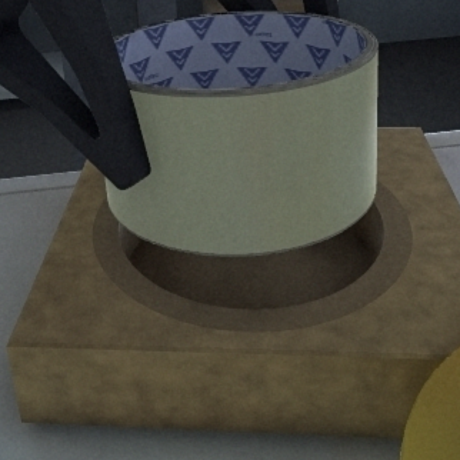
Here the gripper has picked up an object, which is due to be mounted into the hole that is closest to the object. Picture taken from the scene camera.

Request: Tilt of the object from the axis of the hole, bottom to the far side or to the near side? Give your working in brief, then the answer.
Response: If it were straight, the object would be seen about 58° from end-on
It's seen about 62° from end-on
Its top leans 62 - 58 = 4° to the far side, so its bottom points to the near side
Answer: near side
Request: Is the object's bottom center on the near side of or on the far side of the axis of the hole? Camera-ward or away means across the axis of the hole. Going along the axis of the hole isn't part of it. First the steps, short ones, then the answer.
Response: Bottom at (239, 182), hole at (248, 217)
Gap along the axis ≈ 17.5 mm
Pushed straight in, it lands at (240, 229)
Its miss has a component of 11.7 px to the near side
Scale that way ≈ 1.8 px/mm
Offset = 11.7 / 1.8 = 6.5 mm
Answer: near side
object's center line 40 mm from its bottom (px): (231, 61)
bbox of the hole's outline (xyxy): [119, 153, 384, 309]
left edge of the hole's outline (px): (119, 217)
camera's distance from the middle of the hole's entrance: 23.0 cm
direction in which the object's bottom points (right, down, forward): [0.08, 0.94, 0.32]
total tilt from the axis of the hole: 5 deg
